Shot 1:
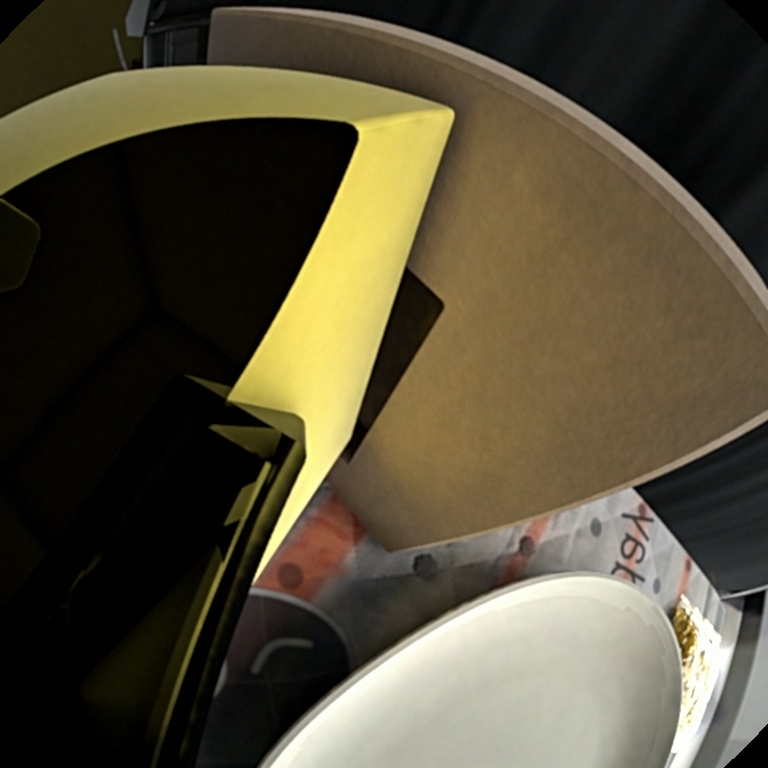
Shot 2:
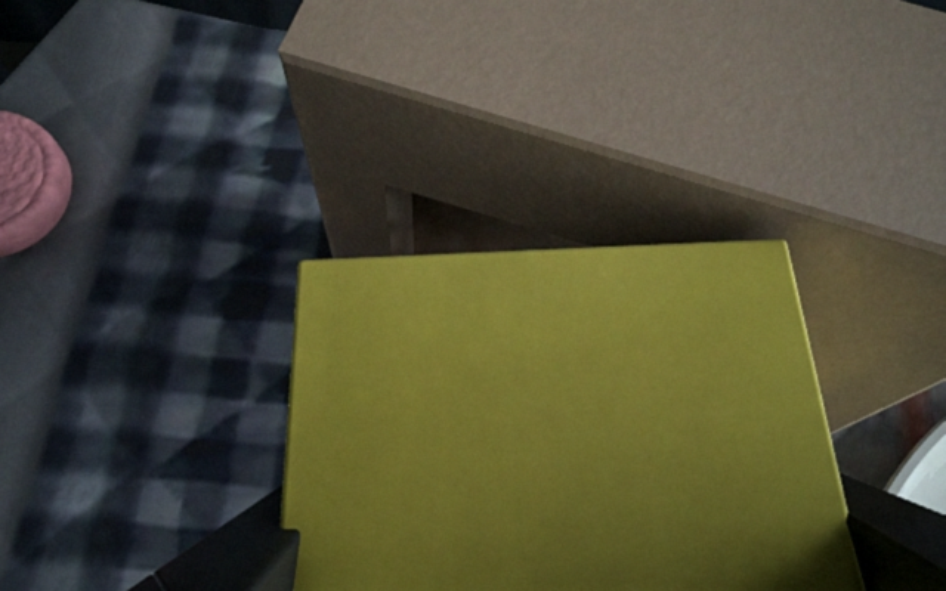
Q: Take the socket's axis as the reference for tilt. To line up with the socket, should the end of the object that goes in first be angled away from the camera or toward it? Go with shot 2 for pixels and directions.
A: toward
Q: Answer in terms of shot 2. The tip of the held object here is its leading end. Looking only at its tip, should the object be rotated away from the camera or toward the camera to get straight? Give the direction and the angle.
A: Toward the camera, 2°
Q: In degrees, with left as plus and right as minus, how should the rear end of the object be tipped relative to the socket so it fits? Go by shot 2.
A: +19°
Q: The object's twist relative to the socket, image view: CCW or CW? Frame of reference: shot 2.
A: CCW
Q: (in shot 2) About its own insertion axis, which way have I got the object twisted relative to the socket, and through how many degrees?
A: Counterclockwise, through 5 degrees.
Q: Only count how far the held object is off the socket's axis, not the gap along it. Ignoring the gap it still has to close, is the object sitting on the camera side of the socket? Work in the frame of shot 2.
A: Yes
